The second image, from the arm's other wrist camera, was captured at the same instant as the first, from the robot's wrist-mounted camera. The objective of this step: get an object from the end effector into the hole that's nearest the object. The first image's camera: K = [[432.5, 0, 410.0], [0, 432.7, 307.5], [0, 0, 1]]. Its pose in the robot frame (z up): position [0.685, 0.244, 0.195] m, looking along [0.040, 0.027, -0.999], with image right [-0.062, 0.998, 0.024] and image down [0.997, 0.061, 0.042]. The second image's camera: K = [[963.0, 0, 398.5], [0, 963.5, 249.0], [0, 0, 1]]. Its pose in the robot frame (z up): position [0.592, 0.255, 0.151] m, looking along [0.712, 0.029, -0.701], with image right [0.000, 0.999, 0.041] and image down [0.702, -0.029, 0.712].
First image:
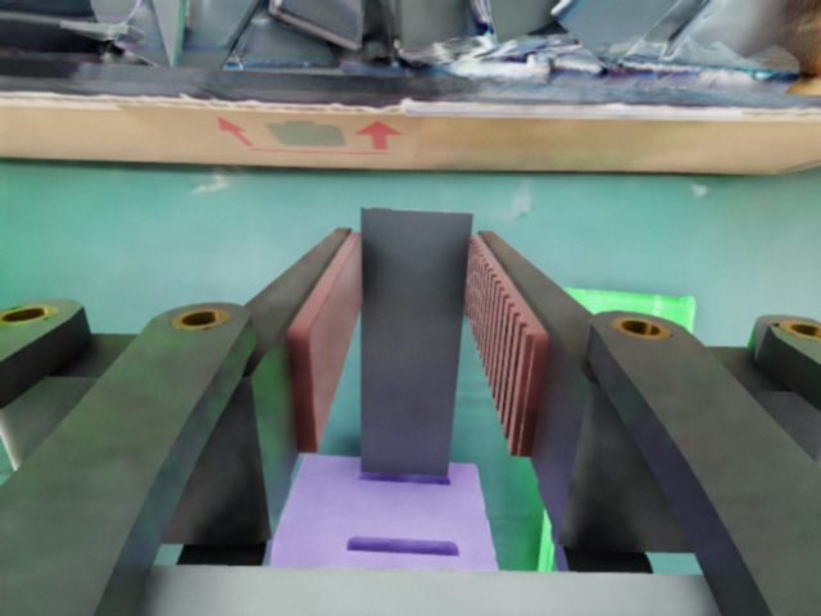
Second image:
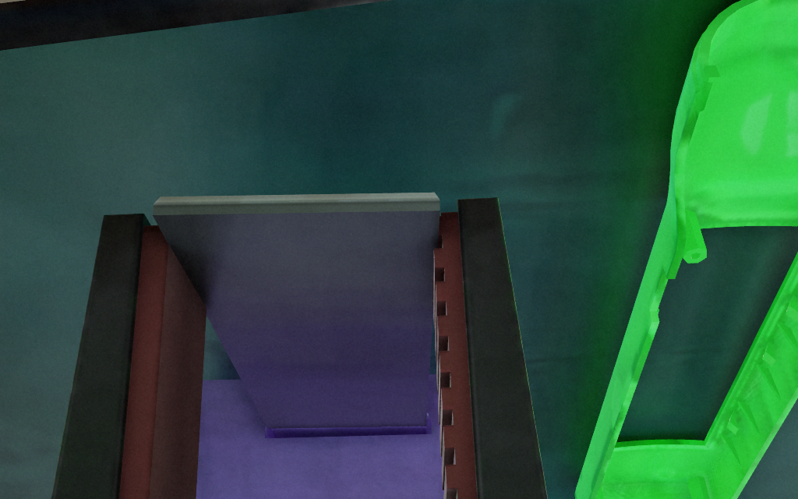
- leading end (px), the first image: (404, 471)
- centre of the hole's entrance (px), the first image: (404, 477)
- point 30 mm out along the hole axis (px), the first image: (410, 405)
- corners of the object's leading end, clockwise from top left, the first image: (361, 466), (447, 470), (447, 476), (360, 471)
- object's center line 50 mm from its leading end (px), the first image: (410, 347)
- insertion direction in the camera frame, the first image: [-0.07, 0.95, 0.31]
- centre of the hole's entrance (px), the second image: (348, 423)
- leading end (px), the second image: (346, 420)
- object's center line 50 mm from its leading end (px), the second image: (327, 334)
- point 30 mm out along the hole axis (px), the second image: (342, 367)
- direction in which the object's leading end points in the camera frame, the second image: [0.01, 0.42, 0.91]
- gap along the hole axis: 3.0 mm
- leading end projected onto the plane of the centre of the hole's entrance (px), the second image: (347, 424)
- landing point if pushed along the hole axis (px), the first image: (403, 478)

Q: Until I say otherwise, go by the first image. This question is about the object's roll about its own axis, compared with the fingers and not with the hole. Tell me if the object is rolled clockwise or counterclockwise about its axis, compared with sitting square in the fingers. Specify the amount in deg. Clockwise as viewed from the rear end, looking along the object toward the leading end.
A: clockwise, 1°

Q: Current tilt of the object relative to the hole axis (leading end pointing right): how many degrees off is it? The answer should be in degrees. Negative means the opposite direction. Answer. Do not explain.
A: +1

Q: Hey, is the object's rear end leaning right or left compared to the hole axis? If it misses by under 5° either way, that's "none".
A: none

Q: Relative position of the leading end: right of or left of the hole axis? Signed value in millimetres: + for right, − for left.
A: -0.2

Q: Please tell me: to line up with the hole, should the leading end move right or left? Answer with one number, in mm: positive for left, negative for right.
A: -0.2

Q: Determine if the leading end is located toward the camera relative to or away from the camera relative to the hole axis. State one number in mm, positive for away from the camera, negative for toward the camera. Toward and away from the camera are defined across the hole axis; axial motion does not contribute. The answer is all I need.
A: -0.2

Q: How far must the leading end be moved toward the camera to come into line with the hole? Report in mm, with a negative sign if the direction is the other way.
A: -0.2

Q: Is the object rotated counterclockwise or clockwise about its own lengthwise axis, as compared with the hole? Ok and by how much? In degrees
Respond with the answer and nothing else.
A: clockwise, 1°

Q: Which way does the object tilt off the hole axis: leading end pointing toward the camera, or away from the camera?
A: away

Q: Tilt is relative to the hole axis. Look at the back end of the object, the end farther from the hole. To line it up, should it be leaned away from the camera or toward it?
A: Away

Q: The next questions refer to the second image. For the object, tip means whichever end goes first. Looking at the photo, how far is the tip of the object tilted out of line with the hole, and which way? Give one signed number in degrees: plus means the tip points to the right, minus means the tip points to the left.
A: 2°
